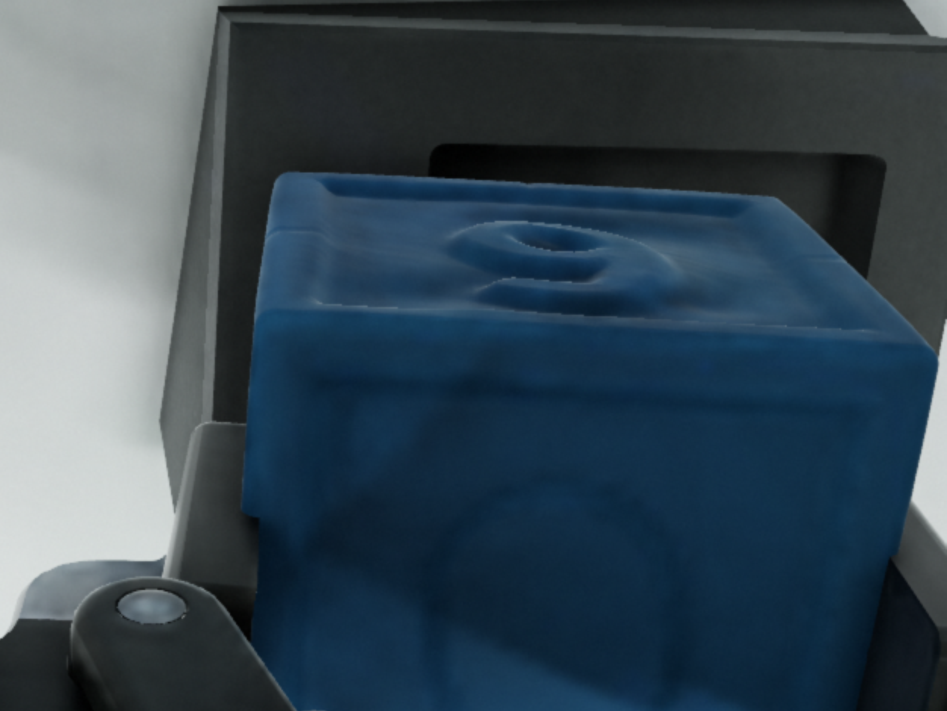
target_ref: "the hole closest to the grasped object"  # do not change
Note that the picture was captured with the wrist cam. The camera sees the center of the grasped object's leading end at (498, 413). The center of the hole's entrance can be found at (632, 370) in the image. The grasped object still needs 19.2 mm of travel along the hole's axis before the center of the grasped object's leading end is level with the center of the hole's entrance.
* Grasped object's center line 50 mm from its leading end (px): (551, 611)

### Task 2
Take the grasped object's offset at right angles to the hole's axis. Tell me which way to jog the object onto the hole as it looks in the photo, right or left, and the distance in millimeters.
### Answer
Right, 22 millimeters

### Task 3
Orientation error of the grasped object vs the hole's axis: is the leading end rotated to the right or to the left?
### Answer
Right

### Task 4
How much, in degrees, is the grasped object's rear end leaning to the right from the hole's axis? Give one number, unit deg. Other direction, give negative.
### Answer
-7
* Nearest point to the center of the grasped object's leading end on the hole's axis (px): (682, 415)

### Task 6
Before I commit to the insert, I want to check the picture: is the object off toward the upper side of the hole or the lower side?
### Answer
It's off toward the upper side in the picture.

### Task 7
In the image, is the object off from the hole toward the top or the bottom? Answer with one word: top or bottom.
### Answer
top

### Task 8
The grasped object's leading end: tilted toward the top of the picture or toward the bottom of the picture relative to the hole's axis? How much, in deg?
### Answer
Up, 3°
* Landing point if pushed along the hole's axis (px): (463, 368)

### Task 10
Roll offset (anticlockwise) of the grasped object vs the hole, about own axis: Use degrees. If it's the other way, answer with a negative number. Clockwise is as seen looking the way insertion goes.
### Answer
0
